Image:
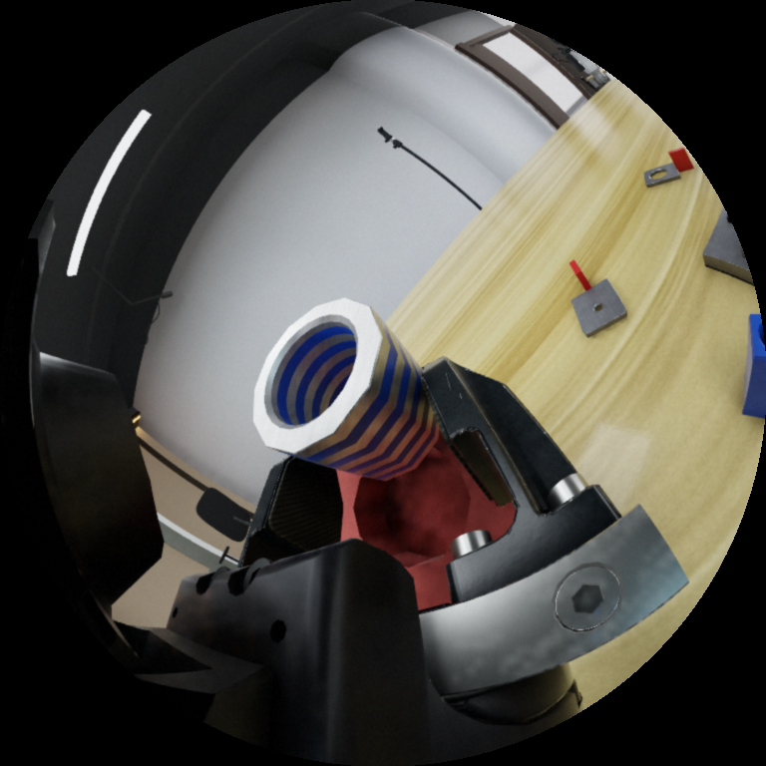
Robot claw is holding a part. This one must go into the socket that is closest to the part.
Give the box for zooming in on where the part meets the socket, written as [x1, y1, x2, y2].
[160, 240, 620, 700]
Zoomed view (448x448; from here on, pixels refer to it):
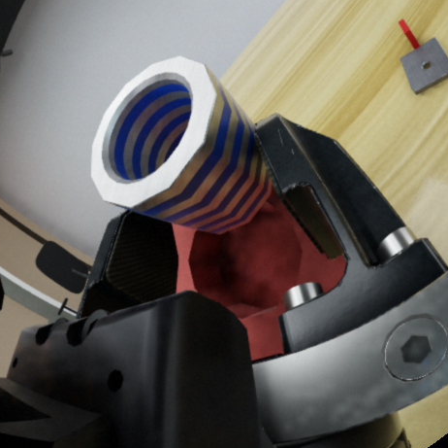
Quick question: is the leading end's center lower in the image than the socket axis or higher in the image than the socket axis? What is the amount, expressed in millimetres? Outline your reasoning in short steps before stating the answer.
Leading end at (218,175), socket at (240,257)
Gap along the axis ≈ 11.1 mm
Pushed straight in, it lands at (231,183)
Its miss has a component of 66.4 px up in the image
Scale that way ≈ 2.41 px/mm
Offset = 66.4 / 2.41 = 27.6 mm
Answer: 27.6 mm higher
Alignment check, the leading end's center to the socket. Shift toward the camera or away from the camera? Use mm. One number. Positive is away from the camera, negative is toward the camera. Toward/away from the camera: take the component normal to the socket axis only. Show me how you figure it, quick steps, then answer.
Leading end at (218,175), socket at (240,257)
Gap along the axis ≈ 11.1 mm
Pushed straight in, it lands at (231,183)
Its miss has a component of 36.7 px away from the camera
Scale that way ≈ 2.14 px/mm
Offset = 36.7 / 2.14 = 17.1 mm
Answer: -17.1
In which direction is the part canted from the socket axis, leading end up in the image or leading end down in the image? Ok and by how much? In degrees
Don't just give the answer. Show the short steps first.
Leading end at (218,175)
30 mm back along its center line: (172,144)
If it were straight, that would be at (172,143)
The difference has a component of 0.6 px down in the image
At about 3.15 px/mm, that's 0.6 / 3.15 = 0.2 mm
Its back end leans asin(0.2 / 30) = 0° that way
Answer: 0 deg
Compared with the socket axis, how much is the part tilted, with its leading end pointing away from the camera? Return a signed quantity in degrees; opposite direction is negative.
0
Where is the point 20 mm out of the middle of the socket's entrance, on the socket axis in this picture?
(214,255)
